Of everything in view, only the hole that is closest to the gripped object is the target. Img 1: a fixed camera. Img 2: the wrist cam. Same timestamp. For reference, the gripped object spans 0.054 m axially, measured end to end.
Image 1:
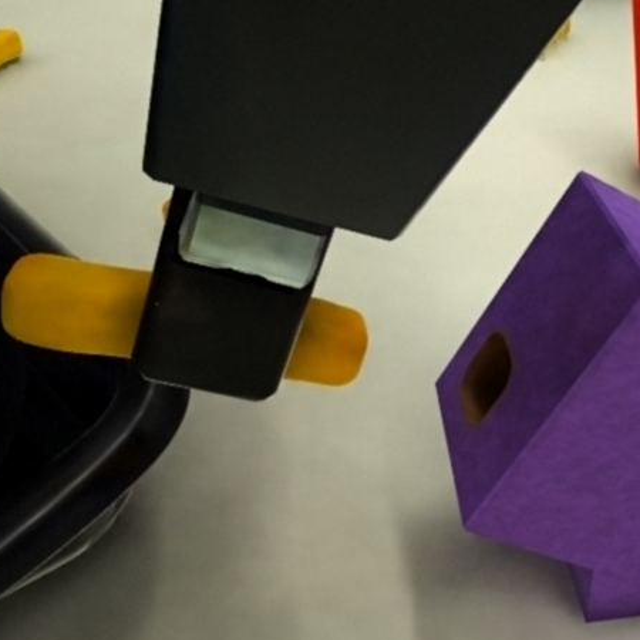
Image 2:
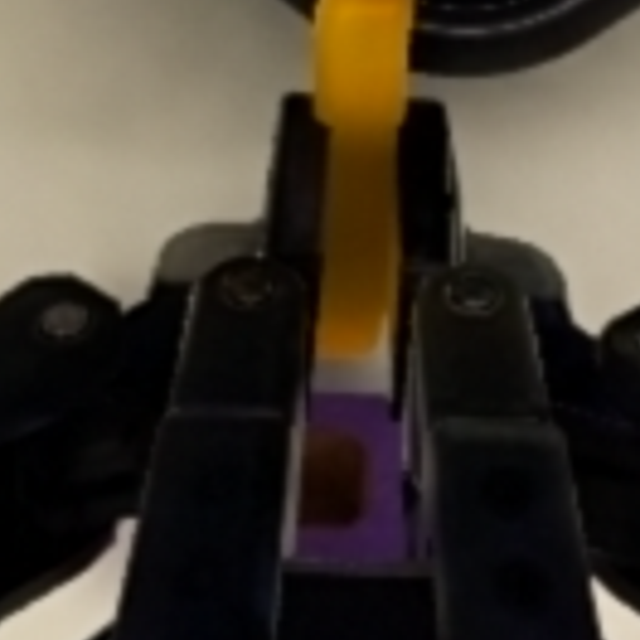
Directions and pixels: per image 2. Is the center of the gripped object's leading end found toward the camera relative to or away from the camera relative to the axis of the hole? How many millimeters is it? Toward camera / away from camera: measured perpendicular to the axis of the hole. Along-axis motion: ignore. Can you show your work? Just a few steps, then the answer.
Image 2: leading end at (339, 342), hole at (314, 477)
Image 1: leading end at (364, 349), hole at (485, 377)
Let g be the gap along the axis, d the offset away from image 2's camera, and s the offset to the right in image 2
s ≈ 1.9 mm
In image 2 it looks 16.2 mm out along the axis: 0.61 g + 0.8 d - 0.01 s = 16.2
In image 1 it looks 20.4 mm out along the axis: 0.9 g + 0.23 d + 0.37 s = 20.4
Solving: g = 20.7 mm, d = 4.5 mm
Final answer: 4.5 mm away
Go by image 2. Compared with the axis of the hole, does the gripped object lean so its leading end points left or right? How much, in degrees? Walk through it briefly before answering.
Leading end at (339, 342)
30 mm back along its center line: (355, 136)
If it were straight, that would be at (353, 170)
The difference has a component of 0.0 px left
At about 7.67 px/mm, that's 0.0 / 7.67 = 0.0 mm
Its rear end leans asin(0.0 / 30) = 0° that way
Final answer: 0°
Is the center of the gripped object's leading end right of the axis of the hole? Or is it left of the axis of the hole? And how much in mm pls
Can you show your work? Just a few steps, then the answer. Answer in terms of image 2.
Leading end at (339, 342), hole at (314, 477)
Gap along the axis ≈ 20.7 mm
Pushed straight in, it lands at (330, 448)
Its miss has a component of 13.7 px right
Scale that way ≈ 7.11 px/mm
Offset = 13.7 / 7.11 = 1.9 mm
Final answer: 1.9 mm right
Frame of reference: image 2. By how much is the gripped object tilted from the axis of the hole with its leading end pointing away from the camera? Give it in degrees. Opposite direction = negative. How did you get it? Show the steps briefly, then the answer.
If it were straight, the gripped object would be seen about 42° from end-on
It's seen about 56° from end-on
Its rear end leans 56 - 42 = 14° away from the camera, so its leading end points toward the camera
Final answer: -14
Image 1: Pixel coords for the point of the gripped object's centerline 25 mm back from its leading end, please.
(208, 325)
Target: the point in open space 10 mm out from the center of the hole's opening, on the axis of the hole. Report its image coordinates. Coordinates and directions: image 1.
(434, 357)
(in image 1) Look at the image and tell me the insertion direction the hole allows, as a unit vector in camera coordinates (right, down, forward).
[0.85, 0.36, 0.38]
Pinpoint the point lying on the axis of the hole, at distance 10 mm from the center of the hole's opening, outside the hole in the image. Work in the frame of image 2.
(318, 426)
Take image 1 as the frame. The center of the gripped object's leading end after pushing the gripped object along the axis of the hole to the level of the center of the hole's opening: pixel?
(469, 389)
